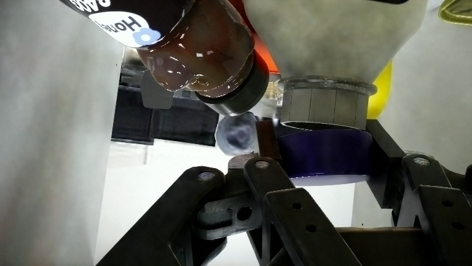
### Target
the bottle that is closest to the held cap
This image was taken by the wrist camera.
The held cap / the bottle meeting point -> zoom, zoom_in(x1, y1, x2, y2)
zoom_in(270, 70, 450, 250)
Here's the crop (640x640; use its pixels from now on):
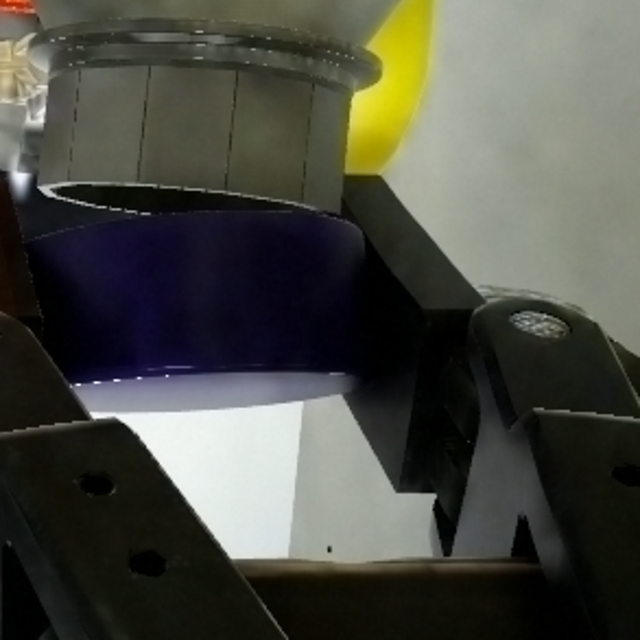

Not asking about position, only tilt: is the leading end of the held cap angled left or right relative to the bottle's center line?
Left

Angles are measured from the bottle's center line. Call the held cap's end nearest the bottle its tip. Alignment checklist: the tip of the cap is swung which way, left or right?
left

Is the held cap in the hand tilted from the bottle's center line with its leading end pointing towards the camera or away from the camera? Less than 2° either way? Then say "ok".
Away

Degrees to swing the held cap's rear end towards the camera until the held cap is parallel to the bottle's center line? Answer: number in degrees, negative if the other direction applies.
-8

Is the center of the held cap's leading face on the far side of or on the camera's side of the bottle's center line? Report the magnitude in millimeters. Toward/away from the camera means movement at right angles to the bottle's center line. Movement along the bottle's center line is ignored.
Unclear from this view: probably between 12 mm to the camera's side and 1 mm to the camera's side. I'd look again from closer, or from another side.

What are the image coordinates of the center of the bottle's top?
(184, 205)

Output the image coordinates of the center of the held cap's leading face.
(177, 249)

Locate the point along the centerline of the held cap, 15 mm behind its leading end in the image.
(186, 378)

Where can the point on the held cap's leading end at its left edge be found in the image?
(0, 259)

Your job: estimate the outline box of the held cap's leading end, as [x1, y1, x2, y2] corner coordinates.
[3, 205, 362, 283]

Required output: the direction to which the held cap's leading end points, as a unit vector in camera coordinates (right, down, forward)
[-0.02, -0.97, 0.24]

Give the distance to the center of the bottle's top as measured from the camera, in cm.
16.4 cm

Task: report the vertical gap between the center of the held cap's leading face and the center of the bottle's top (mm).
5 mm

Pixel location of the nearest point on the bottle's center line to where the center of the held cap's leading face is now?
(179, 251)

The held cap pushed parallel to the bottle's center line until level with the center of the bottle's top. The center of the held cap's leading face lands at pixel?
(182, 202)

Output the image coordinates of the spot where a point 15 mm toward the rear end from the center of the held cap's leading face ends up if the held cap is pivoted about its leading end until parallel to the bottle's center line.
(163, 378)
